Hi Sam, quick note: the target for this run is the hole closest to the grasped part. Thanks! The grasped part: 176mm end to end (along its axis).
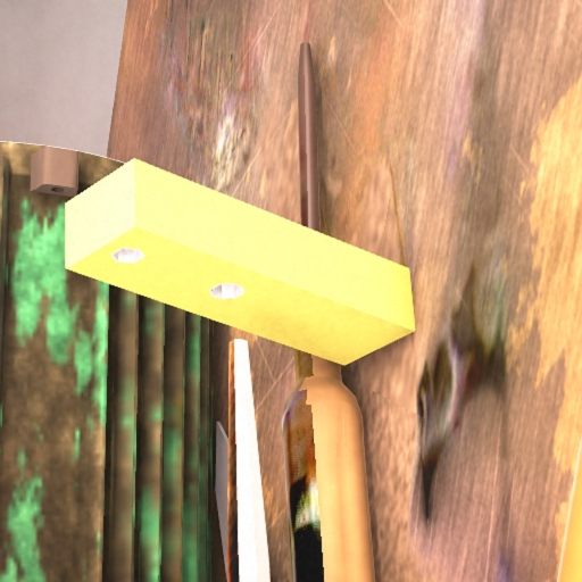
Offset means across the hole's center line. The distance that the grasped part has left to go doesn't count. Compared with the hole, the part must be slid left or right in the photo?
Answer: Left
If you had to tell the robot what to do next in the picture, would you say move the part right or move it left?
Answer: I'd say move it left.
